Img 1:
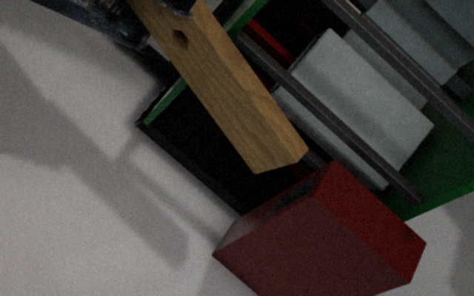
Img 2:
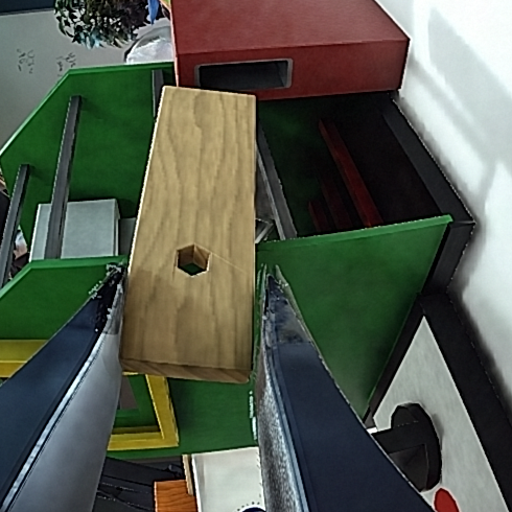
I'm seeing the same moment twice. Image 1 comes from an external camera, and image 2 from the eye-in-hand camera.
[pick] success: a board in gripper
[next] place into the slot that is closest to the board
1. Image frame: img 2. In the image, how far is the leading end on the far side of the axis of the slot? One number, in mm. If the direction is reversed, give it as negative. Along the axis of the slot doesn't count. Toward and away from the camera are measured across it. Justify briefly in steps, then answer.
Img 2: leading end at x=208, y=99, slot at x=243, y=76
Img 1: leading end at x=281, y=162, slot at x=292, y=196
Let g be the gap along the axis, d the offset away from img 2's camera, and s the offset to the right in img 2
s ≈ -11.9 mm
In img 2 it looks 3.3 mm out along the axis: 0.54 g + 0.84 d + 0.06 s = 3.3
In img 1 it looks 10.7 mm out along the axis: 0.97 g + 0.18 d + 0.16 s = 10.7
Solving: g = 13.7 mm, d = -4.1 mm
Answer: -4.1
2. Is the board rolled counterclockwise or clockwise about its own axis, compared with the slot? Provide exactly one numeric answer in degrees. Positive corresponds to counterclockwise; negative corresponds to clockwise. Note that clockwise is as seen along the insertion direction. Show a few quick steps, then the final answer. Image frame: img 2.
Across its leading end, its midline runs from x=163, y=94 to x=253, y=104
Matched to the slot, that would run from x=163, y=98 to x=254, y=101
So it's rolled about 6° clockwise
Answer: -6
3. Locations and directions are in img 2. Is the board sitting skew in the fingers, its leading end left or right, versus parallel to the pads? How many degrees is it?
0°
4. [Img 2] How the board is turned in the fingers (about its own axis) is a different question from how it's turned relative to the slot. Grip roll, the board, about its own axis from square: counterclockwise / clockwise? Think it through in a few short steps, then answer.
Across its leading end, its midline runs from x=163, y=94 to x=253, y=104
Square in the fingers, that would run from x=163, y=98 to x=254, y=101
So it's rolled about 5° clockwise
Answer: Clockwise
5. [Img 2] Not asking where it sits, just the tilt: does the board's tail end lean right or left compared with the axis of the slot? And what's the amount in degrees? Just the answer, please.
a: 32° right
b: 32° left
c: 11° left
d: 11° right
c
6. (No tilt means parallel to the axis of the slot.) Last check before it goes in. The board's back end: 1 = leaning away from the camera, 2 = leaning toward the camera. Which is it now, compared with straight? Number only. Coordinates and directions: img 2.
1
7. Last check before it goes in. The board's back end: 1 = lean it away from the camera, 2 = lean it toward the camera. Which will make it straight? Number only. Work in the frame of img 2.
2
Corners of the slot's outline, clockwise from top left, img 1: x=277, y=199, x=318, y=174, x=307, y=193, x=266, y=217
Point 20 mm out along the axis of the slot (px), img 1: x=252, y=161
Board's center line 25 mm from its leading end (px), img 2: x=202, y=164
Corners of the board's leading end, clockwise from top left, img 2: x=164, y=84, x=255, y=94, x=251, y=115, x=163, y=105
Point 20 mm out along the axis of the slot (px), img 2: x=255, y=113
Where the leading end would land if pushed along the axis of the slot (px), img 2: x=203, y=75
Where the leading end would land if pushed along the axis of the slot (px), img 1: x=309, y=187
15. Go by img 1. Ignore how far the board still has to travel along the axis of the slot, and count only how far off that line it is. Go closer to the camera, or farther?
Farther.
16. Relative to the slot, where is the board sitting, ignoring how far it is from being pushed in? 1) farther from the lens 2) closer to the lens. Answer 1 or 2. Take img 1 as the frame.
2
